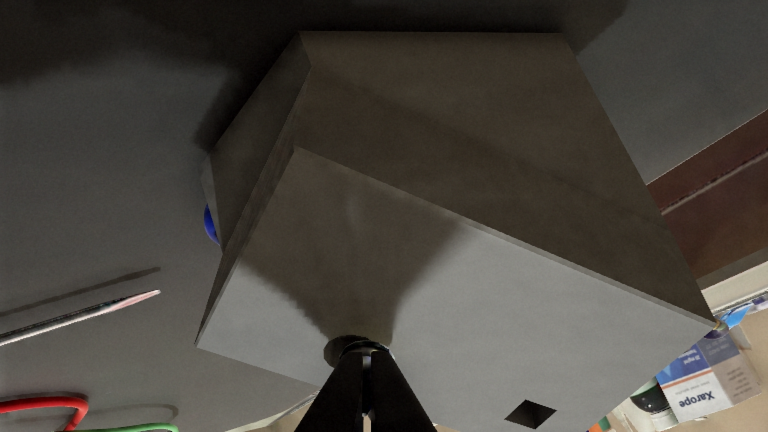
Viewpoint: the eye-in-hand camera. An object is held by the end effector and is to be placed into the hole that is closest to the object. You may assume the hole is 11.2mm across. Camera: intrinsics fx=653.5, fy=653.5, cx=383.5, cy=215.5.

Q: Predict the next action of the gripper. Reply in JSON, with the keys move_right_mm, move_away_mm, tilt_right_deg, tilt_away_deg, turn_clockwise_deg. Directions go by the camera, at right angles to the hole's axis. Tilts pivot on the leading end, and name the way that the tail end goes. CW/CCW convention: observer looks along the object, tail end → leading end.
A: {"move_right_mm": -2.7, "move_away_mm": 3.3, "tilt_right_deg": 0, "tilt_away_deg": 0, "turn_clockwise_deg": 0}
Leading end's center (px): [367, 354]
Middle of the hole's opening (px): [352, 354]
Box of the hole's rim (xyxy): [323, 335, 381, 373]
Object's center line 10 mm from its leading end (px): [364, 400]
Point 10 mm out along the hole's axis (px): [348, 399]
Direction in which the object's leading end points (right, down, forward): [0.02, -0.62, 0.78]
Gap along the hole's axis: 2 mm
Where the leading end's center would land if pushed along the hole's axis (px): [367, 343]
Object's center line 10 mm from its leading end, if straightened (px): [364, 400]
